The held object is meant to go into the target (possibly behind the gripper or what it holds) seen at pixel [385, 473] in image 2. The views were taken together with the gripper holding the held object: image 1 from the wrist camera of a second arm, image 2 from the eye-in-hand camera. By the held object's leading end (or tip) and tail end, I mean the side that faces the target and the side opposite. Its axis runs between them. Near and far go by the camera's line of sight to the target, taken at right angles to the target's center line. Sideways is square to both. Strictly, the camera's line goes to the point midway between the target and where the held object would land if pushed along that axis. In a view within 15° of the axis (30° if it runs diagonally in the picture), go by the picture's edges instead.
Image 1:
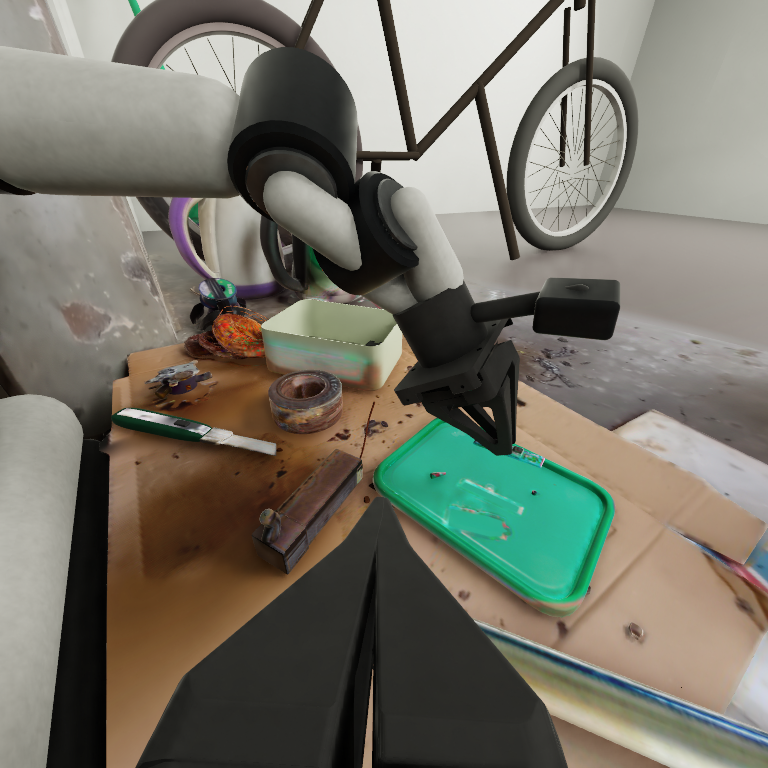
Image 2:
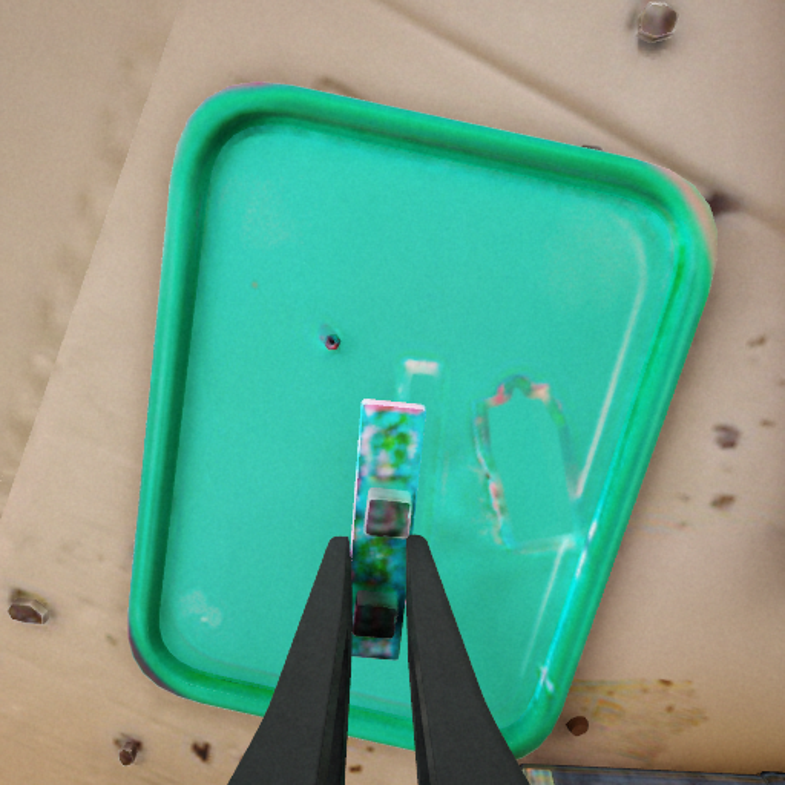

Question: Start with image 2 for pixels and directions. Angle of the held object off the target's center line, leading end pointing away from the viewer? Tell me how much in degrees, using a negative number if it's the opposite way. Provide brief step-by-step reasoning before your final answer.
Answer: Leading end at (381, 537)
10 mm back along its center line: (382, 570)
If it were straight, that would be at (377, 565)
The difference has a component of 3.6 px away from the viewer
At about 5.02 px/mm, that's 3.6 / 5.02 = 0.7 mm
Its tail end leans asin(0.7 / 10) = 4° that way, so its leading end points toward the viewer
Answer: -4
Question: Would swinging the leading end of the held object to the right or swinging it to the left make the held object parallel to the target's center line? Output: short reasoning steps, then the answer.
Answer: Leading end at (381, 537)
10 mm back along its center line: (382, 570)
If it were straight, that would be at (377, 565)
The difference has a component of 5.3 px to the right
At about 5.63 px/mm, that's 5.3 / 5.63 = 0.9 mm
Its tail end leans asin(0.9 / 10) = 5° that way, so its leading end points to the left
Answer: Right
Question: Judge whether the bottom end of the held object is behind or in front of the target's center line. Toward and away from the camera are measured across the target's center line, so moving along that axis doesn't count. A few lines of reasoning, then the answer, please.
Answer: Image 2: leading end at (381, 537), target at (385, 473)
Image 1: leading end at (507, 451), target at (490, 485)
Let g be the gap along the axis, d the offset away from image 2's camera, and s the offset to the right in image 2
s ≈ 1.5 mm
In image 2 it looks 12.3 mm out along the axis: 0.38 g + 0.92 d - 0.01 s = 12.3
In image 1 it looks 31.5 mm out along the axis: 0.7 g + 0.16 d - 0.7 s = 31.5
Solving: g = 48.0 mm, d = -6.4 mm
Answer: In front
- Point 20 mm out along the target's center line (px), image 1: (494, 470)
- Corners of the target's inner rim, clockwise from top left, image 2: (202, 94), (715, 204), (525, 761), (139, 675)
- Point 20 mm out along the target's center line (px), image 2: (380, 504)
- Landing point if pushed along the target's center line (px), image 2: (394, 453)
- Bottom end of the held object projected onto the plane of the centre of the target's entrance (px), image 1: (496, 489)
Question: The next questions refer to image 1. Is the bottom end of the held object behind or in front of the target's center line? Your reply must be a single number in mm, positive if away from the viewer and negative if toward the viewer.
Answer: -2.9
